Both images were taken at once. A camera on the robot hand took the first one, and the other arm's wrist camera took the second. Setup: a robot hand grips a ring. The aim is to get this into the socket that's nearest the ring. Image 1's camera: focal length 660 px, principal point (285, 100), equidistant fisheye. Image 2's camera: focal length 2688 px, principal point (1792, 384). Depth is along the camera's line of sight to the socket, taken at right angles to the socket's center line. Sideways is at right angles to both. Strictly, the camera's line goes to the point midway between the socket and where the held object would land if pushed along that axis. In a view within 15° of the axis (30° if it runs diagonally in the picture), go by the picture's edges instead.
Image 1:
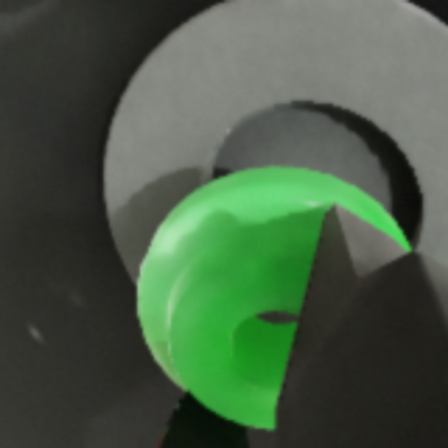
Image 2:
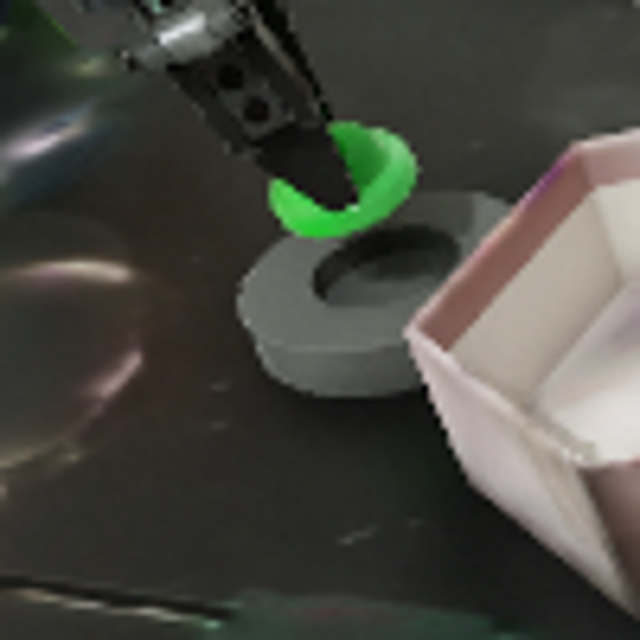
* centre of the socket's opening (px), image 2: (385, 266)
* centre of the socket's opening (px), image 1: (307, 213)
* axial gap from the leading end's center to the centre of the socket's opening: 22.7 mm
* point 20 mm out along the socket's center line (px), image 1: (281, 274)
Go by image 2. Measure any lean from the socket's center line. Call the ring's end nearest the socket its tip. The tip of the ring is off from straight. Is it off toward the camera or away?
away
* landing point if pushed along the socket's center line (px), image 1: (309, 218)
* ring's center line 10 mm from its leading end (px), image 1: (277, 337)
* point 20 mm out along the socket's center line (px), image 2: (358, 201)
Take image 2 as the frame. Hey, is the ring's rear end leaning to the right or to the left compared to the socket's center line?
left
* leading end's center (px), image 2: (351, 192)
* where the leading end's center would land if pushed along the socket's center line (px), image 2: (382, 266)
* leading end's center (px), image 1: (280, 290)
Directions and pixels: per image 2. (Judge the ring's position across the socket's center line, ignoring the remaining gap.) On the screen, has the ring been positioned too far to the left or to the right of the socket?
It has been positioned too far to the left.
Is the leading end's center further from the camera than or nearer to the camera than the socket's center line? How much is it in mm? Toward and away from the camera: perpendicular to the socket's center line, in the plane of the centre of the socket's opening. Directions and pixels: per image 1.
0.6 mm further
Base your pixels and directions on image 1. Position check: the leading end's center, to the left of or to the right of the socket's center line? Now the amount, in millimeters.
0.6 mm right
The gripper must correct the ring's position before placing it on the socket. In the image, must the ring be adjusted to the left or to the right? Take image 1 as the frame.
To the left
